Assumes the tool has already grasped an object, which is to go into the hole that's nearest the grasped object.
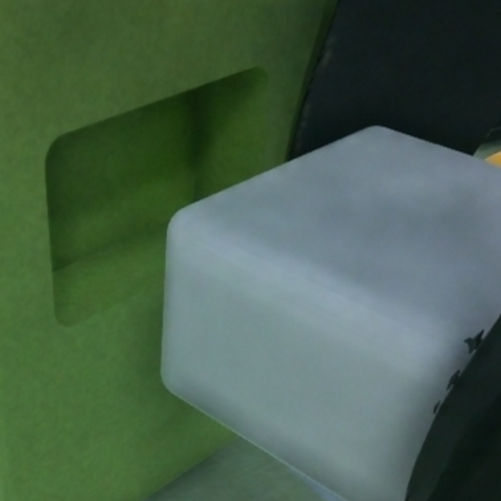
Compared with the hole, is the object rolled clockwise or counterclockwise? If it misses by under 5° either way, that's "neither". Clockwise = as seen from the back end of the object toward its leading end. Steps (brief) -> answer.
Across its leading end, its midline runs from [253, 326] to [272, 161]
Matched to the hole, that would run from [254, 326] to [272, 161]
So it's rolled about 0°
Answer: neither
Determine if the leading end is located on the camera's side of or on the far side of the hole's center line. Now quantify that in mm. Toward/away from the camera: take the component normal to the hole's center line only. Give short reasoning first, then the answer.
Leading end at [262, 248], hole at [166, 194]
Gap along the axis ≈ 17.4 mm
Pushed straight in, it lands at [173, 213]
Its miss has a component of 14.0 px away from the camera
Scale that way ≈ 4.14 px/mm
Offset = 14.0 / 4.14 = 3.4 mm
Answer: Far side, 3.4 mm
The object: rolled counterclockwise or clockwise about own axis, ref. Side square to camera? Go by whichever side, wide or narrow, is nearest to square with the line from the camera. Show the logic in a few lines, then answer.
Across its leading end, its midline runs from [253, 326] to [272, 161]
Square to the camera, that would run from [222, 332] to [304, 162]
So it's rolled about 34° counterclockwise
Answer: Counterclockwise
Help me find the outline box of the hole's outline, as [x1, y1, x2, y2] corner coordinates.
[42, 61, 270, 334]
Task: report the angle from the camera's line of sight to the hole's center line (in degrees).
51°
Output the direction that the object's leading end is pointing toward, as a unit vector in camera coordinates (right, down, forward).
[-0.67, -0.44, 0.60]
